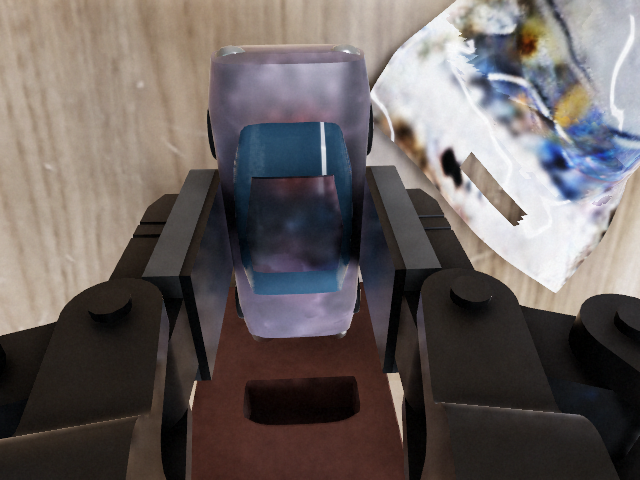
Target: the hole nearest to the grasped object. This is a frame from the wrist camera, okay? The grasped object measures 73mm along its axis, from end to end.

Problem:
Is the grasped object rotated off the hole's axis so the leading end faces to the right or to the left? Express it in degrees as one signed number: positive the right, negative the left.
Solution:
0
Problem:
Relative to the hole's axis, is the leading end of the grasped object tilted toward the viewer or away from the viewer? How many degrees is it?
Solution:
away, 4°
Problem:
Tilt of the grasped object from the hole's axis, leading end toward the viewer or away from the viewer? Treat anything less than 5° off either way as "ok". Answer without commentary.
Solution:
ok
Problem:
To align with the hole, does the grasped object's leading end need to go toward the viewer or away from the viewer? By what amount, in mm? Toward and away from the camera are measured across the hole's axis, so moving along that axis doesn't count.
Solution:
toward, 9.3 mm
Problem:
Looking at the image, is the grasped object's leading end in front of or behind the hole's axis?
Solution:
behind
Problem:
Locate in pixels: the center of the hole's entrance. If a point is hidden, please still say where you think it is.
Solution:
(301, 400)
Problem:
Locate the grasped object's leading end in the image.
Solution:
(299, 333)
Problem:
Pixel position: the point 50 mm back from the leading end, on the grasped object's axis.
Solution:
(293, 165)
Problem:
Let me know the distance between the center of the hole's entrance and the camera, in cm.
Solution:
12.8 cm
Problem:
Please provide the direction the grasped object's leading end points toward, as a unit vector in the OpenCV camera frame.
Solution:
[0.00, 0.78, 0.63]
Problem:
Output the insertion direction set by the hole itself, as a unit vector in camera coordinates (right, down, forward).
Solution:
[0.00, 0.82, 0.58]
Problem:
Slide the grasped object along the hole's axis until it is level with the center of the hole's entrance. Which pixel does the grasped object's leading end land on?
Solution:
(301, 371)
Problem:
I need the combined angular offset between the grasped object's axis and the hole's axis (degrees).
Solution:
4°
